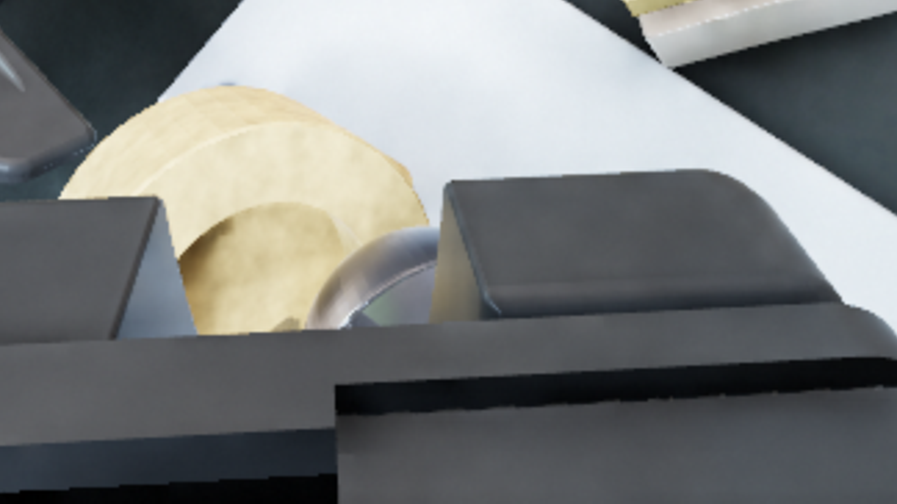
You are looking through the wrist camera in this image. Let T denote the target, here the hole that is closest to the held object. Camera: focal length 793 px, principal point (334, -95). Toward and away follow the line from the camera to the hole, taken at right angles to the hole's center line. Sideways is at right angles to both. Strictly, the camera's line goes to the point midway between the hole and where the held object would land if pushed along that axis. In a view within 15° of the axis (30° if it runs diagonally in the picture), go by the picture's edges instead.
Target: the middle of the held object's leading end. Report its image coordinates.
(384, 279)
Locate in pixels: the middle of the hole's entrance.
(267, 327)
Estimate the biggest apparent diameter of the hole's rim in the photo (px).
271 px
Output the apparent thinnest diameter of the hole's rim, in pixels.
215 px
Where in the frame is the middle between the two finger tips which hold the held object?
(323, 336)
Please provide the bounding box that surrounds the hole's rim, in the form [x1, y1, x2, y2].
[142, 202, 377, 456]
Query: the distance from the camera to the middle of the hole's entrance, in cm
18.9 cm
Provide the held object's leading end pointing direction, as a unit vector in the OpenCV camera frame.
[-0.33, -0.26, 0.91]
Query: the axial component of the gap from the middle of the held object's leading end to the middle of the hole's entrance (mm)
11.8 mm
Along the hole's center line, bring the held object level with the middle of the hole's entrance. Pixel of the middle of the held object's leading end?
(357, 256)
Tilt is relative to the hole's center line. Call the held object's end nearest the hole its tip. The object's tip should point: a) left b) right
a
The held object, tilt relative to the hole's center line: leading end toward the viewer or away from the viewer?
Toward
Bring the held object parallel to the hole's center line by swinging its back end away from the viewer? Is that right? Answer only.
No
